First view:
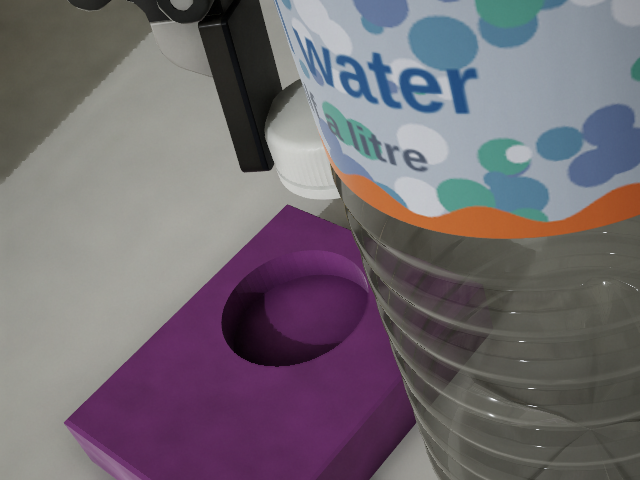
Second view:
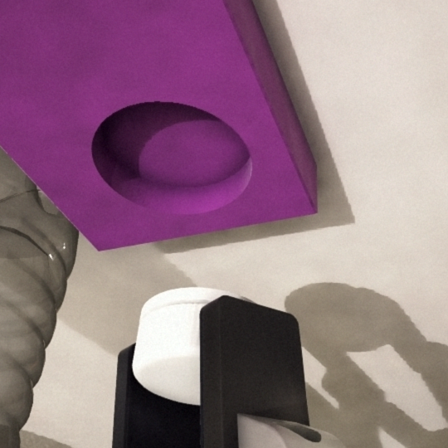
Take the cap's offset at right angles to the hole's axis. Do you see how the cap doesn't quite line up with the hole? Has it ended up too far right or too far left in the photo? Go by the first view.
It's ended up too far right.
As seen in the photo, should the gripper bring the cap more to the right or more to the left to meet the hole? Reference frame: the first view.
It should bring it more to the left.
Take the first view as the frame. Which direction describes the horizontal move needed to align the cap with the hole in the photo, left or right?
Left
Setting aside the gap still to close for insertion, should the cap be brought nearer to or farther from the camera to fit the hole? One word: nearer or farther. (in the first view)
nearer
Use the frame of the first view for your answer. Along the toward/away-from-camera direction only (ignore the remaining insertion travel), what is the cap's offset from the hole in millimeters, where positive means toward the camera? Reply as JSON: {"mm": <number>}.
{"mm": -15.4}
